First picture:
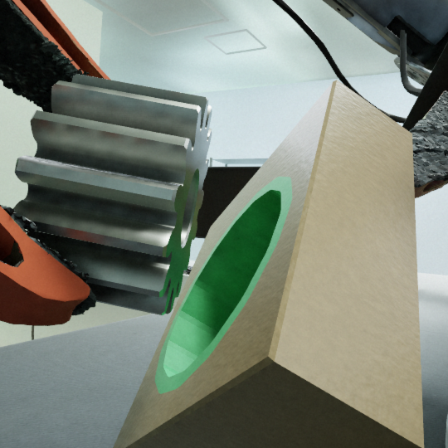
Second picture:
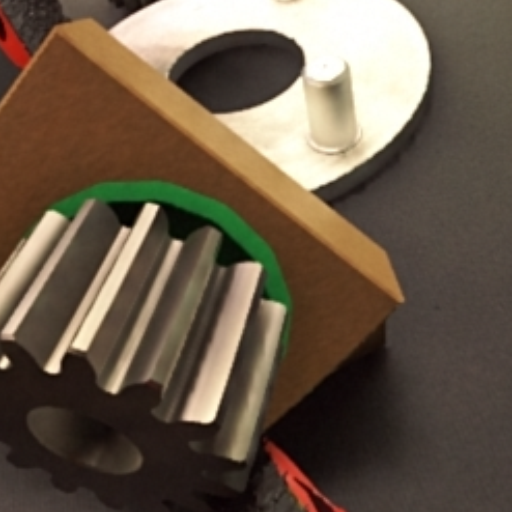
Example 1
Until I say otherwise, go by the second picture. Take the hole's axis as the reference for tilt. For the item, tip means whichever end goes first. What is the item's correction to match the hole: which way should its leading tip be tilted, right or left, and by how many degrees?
Left, 2 degrees
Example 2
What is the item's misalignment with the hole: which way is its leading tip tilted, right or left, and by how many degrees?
Right, 2 degrees
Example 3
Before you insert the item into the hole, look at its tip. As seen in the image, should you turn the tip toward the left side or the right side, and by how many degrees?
The left side, 2 degrees
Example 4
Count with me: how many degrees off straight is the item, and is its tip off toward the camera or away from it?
24 degrees, toward the camera.
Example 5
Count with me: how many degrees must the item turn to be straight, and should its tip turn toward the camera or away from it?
24 degrees, away from the camera.
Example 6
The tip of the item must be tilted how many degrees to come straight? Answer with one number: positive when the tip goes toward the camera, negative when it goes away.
-24°
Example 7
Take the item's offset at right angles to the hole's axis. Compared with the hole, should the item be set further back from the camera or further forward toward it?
Further back
